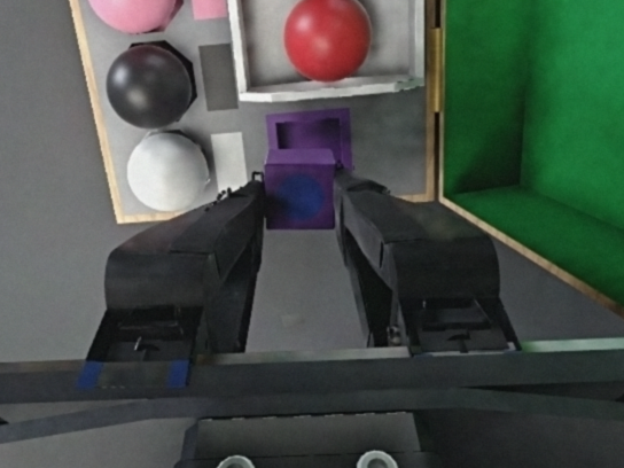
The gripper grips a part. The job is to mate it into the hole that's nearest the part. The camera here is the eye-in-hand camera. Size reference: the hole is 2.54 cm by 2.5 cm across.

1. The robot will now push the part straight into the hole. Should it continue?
No. Roll the part 3° anticlockwise, as seen from its rear end. Shift the part 3.8 mm to the right and 4.6 mm toward the top of the picture. Then guide it straight in.
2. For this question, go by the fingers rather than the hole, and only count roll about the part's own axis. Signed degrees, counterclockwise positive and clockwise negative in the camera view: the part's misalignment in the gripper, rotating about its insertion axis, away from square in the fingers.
-2°
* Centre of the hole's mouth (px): [310, 152]
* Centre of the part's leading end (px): [299, 179]
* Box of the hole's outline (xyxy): [275, 118, 344, 184]
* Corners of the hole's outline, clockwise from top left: [275, 122], [341, 118], [344, 180], [280, 184]
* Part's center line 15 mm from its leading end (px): [300, 191]
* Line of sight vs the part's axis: 15°
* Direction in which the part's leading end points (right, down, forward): [0.01, -0.31, 0.95]
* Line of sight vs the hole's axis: 14°
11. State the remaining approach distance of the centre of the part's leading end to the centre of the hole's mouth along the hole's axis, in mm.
Unclear when looking along the axis: roughly 10 to 31 mm. A side view would help.
